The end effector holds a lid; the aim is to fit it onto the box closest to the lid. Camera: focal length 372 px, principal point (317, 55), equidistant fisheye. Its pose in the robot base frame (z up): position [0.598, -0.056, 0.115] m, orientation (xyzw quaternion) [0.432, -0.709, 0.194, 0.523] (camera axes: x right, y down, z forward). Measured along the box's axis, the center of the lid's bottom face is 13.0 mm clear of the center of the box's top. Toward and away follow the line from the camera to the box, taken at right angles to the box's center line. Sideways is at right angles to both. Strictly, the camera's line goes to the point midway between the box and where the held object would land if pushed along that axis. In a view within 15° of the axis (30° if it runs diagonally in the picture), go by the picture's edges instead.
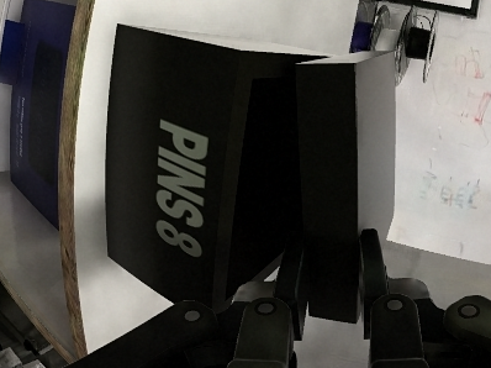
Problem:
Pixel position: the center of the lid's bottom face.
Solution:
(341, 164)
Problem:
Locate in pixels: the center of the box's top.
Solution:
(292, 174)
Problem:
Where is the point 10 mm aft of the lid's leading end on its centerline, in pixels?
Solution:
(362, 165)
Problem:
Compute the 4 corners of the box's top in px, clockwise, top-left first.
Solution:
(241, 49), (350, 56), (317, 230), (210, 328)
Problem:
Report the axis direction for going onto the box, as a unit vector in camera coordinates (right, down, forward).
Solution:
[-0.91, -0.18, 0.38]
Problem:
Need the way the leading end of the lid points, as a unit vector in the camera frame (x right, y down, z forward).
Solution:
[-0.94, 0.02, 0.33]
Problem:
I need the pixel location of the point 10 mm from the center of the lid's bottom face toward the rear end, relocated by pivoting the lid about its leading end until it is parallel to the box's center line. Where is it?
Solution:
(362, 169)
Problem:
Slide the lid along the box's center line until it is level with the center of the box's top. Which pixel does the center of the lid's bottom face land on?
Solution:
(315, 156)
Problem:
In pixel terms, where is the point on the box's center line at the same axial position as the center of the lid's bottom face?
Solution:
(321, 183)
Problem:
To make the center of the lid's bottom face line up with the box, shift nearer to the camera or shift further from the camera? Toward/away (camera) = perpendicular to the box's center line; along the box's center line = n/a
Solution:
Nearer
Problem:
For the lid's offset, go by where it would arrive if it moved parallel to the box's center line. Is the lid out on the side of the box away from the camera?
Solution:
Yes
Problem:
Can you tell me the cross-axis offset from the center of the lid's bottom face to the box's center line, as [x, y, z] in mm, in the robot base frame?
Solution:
[12.6, 21.1, 0.0]
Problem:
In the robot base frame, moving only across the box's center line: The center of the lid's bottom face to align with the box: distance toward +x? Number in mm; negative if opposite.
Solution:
+12.6
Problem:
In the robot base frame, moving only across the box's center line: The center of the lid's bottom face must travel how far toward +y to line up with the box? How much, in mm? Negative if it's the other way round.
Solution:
+21.1
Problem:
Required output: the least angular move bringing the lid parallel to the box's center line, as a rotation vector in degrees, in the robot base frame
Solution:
[-9, -8, 0]
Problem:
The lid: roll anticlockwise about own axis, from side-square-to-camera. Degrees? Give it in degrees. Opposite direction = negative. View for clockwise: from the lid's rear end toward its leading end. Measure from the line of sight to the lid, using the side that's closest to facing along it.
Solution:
+20.0
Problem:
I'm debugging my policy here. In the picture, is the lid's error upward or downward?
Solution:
Upward
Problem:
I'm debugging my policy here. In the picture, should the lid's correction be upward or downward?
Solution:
Downward
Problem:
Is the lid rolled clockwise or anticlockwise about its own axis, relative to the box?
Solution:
Anticlockwise
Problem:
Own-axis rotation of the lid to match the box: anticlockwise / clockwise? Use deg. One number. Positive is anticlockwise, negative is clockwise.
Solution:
-4.1
